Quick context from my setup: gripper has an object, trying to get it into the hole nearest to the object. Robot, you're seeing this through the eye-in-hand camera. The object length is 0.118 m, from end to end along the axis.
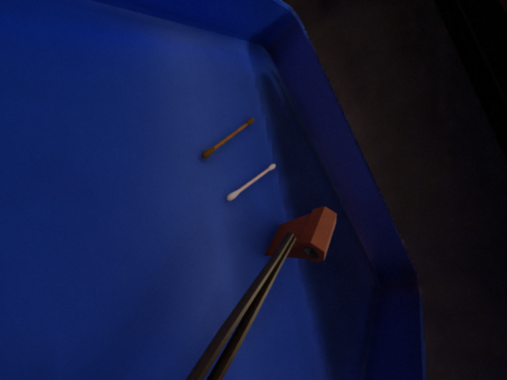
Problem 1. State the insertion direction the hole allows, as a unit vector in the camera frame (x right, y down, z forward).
[0.48, -0.58, 0.66]

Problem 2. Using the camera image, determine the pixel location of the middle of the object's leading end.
(291, 236)

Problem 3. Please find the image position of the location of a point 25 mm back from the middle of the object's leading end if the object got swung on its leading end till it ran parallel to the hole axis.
(273, 273)

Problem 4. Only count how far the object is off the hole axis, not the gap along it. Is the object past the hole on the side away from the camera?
No

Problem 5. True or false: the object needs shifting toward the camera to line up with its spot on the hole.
False

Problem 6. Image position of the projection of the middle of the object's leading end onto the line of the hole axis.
(307, 260)

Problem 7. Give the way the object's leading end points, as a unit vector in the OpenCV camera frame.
[0.54, -0.55, 0.64]

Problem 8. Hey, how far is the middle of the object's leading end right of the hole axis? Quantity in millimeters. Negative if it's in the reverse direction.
-14

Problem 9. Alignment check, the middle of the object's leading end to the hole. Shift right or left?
right

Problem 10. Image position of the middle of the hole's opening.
(310, 252)

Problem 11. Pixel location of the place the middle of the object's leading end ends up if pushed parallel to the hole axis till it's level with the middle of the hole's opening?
(295, 228)

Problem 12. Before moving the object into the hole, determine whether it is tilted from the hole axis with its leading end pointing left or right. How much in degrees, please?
right, 4 deg

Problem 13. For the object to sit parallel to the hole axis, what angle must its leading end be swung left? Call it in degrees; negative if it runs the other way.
+4
